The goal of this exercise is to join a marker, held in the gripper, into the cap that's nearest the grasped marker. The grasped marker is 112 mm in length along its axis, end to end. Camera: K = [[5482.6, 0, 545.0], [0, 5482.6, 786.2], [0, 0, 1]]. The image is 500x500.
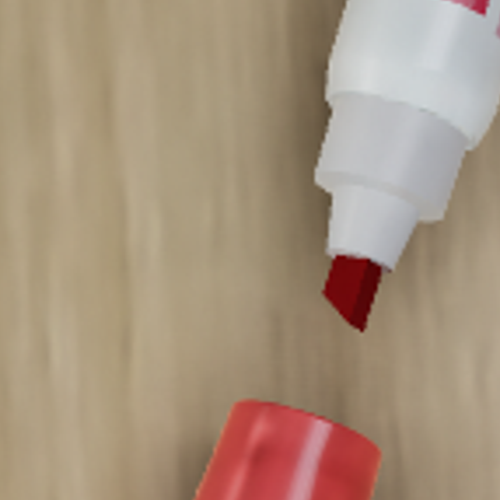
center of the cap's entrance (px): [308, 428]
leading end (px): [346, 327]
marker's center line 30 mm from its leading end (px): [437, 29]
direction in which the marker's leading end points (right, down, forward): [-0.28, 0.95, -0.14]
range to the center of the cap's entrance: 52.1 cm
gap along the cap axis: 9 mm
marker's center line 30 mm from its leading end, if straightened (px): [443, 30]
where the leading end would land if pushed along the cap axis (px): [317, 414]
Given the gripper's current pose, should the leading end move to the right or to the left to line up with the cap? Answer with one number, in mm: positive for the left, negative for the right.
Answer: 0
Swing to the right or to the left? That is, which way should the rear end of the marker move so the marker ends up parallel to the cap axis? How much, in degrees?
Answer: right, 1°
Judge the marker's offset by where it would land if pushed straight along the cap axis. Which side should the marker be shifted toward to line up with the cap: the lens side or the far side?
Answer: the far side
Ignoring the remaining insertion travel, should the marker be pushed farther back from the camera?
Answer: Yes.
